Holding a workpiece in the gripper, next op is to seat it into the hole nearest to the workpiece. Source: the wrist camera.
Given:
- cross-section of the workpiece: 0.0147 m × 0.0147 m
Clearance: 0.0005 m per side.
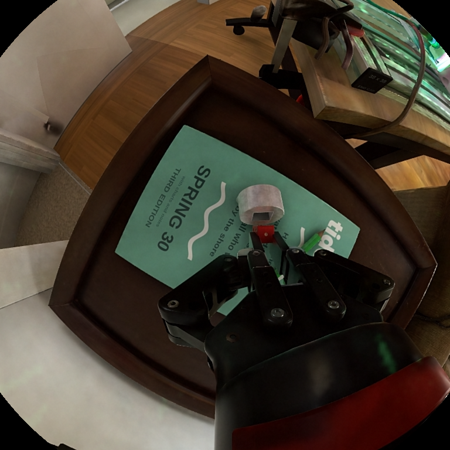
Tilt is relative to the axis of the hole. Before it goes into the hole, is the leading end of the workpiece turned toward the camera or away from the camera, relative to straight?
toward

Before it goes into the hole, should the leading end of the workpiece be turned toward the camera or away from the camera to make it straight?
away

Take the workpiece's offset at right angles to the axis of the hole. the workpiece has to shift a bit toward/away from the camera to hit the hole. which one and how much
toward, 9.0 mm

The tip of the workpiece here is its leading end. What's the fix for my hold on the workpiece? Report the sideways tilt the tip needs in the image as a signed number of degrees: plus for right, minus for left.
-5.5°

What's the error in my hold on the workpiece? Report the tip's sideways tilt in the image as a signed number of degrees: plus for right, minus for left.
5.5°
